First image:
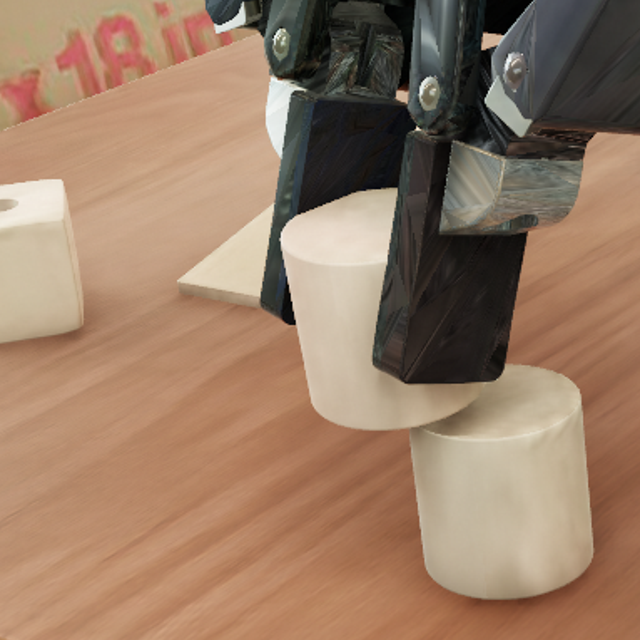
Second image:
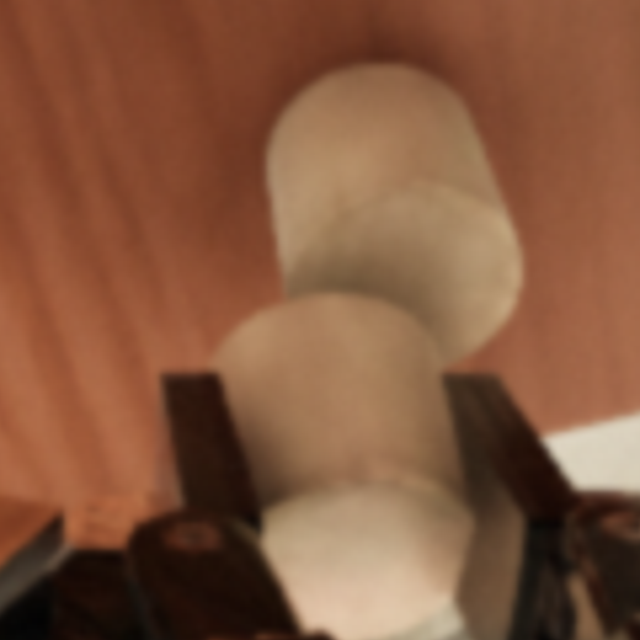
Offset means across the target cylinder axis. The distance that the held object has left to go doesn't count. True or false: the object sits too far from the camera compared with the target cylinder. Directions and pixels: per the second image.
True

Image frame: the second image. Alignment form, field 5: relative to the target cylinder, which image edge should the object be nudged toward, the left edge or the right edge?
Right edge

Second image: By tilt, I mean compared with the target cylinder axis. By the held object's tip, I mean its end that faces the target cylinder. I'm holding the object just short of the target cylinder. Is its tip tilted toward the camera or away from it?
Toward the camera.
